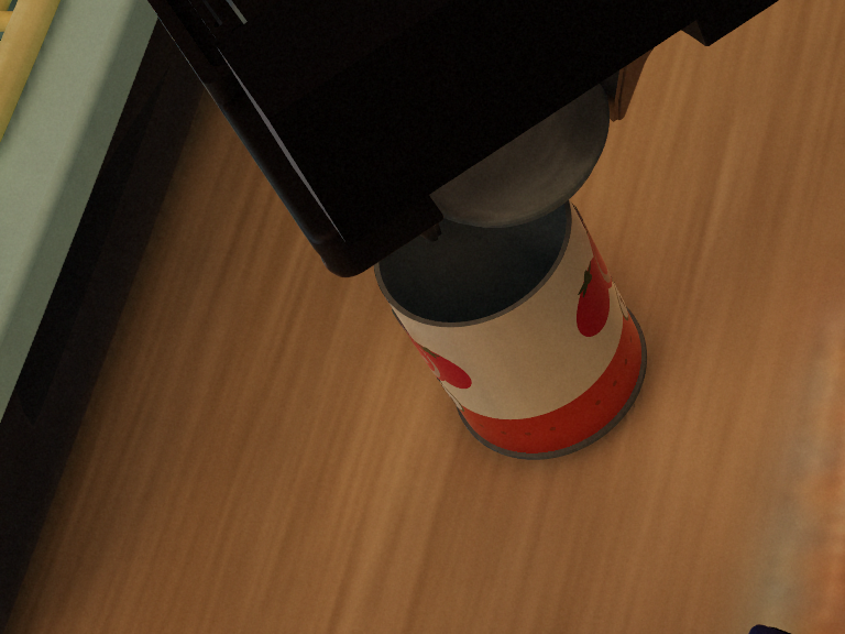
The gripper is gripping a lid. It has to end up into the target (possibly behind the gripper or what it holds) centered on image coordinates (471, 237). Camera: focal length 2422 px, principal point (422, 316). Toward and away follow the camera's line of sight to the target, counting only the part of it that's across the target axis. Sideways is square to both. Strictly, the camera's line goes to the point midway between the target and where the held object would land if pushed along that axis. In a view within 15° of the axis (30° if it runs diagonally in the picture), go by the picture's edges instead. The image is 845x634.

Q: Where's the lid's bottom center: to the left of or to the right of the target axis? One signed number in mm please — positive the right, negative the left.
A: 16.5

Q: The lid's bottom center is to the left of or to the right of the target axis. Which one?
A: right

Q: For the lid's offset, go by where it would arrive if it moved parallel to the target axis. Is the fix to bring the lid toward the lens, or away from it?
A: Toward the lens, 11.1 mm.

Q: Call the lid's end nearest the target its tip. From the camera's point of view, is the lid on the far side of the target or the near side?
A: The far side

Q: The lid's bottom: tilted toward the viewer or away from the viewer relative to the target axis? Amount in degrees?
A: 5.7 degrees away

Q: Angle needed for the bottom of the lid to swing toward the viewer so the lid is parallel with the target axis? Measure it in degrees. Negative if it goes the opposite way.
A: 5.7
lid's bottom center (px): (508, 143)
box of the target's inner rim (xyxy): [377, 156, 565, 322]
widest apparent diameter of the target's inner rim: 198 px
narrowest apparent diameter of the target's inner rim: 152 px
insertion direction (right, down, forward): [0.34, 0.52, 0.78]
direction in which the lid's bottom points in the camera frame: [0.28, 0.46, 0.84]
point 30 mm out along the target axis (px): (423, 156)
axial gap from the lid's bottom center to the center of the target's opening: 7.7 mm
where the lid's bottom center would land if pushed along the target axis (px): (519, 164)
